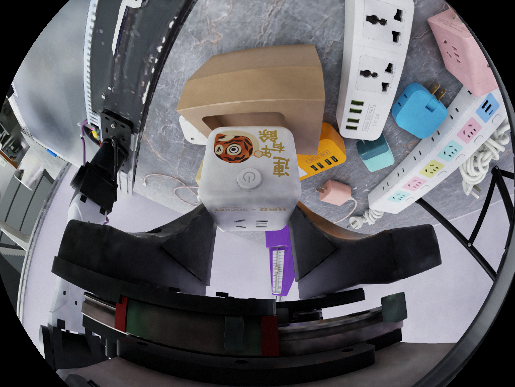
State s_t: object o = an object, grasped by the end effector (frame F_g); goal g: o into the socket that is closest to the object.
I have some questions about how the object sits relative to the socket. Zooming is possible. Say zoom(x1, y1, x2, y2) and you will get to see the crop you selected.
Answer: zoom(150, 90, 310, 250)
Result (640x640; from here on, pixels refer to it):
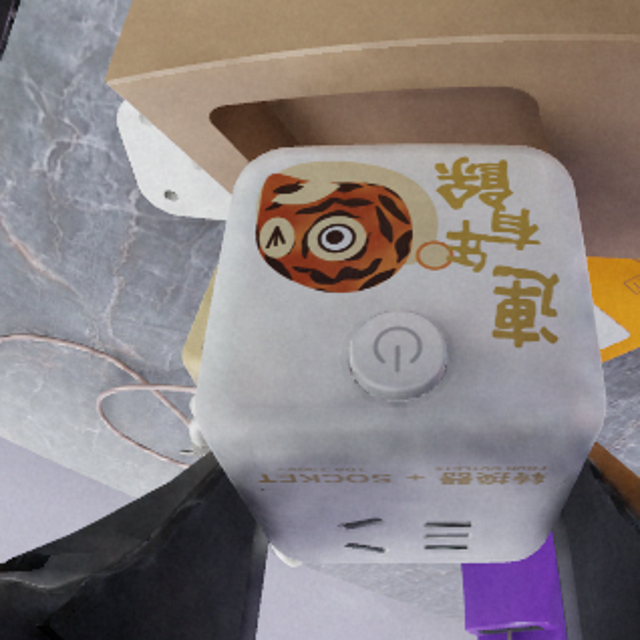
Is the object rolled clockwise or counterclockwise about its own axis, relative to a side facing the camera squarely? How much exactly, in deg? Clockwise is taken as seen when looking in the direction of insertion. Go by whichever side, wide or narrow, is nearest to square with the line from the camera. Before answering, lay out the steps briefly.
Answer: Across its leading end, its midline runs from (285, 242) to (528, 241)
Square to the camera, that would run from (285, 240) to (527, 243)
So it's rolled about 2° counterclockwise
Answer: 2° counterclockwise
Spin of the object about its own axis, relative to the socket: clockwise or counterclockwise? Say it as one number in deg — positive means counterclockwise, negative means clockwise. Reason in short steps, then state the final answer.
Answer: Across its leading end, its midline runs from (285, 242) to (528, 241)
Matched to the socket, that would run from (292, 259) to (528, 223)
So it's rolled about 13° clockwise
Answer: -13
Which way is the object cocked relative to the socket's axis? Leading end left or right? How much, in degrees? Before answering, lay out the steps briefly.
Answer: Leading end at (406, 240)
50 mm back along its center line: (403, 477)
If it were straight, that would be at (376, 494)
The difference has a component of 23.0 px right
At about 5.71 px/mm, that's 23.0 / 5.71 = 4.0 mm
Its back end leans asin(4.0 / 50) = 5° that way, so its leading end points left
Answer: 5° left
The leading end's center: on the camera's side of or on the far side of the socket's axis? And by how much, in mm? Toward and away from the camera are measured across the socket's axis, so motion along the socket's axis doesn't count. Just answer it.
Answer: 1.3 mm to the camera's side
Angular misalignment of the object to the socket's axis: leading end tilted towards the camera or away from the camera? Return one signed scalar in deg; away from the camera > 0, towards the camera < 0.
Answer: 19
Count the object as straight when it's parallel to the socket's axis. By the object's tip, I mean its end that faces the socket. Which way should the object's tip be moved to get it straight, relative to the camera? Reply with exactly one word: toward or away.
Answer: toward
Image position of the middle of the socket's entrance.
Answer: (401, 174)
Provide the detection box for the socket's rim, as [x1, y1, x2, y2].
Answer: [197, 85, 563, 236]
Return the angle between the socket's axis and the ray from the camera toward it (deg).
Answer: 64
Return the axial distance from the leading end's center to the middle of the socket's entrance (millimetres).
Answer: 15.0
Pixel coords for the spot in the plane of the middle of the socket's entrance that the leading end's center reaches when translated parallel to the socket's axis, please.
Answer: (415, 173)
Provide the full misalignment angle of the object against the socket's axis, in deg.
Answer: 19
